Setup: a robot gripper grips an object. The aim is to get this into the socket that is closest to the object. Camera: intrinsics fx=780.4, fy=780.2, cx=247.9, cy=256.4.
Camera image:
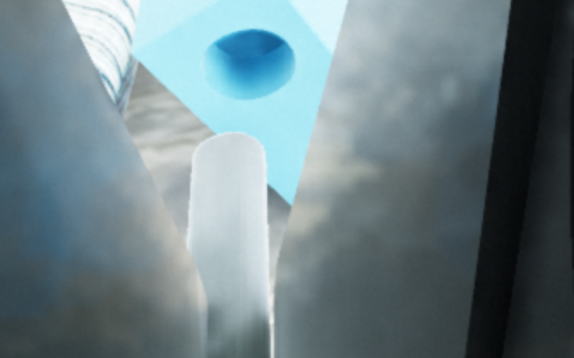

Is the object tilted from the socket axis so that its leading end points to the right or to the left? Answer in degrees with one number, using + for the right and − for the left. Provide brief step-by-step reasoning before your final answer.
Leading end at (229, 149)
30 mm back along its center line: (226, 321)
If it were straight, that would be at (218, 315)
The difference has a component of 7.9 px to the right
At about 7.53 px/mm, that's 7.9 / 7.53 = 1.0 mm
Its tail end leans asin(1.0 / 30) = 2° that way, so its leading end points to the left
Final answer: -2
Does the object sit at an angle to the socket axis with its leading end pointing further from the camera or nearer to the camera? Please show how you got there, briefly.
If it were straight, the object would be seen about 46° from end-on
It's seen about 49° from end-on
Its tail end leans 49 - 46 = 3° further from the camera, so its leading end points nearer to the camera
Final answer: nearer
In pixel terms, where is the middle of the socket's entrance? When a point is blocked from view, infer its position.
(248, 66)
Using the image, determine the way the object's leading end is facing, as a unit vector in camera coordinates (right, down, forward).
[0.00, -0.84, 0.55]
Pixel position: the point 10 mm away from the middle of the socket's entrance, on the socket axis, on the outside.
(246, 107)
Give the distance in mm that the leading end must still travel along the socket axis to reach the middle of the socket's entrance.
18.8 mm
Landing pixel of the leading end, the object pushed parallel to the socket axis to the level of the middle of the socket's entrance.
(234, 68)
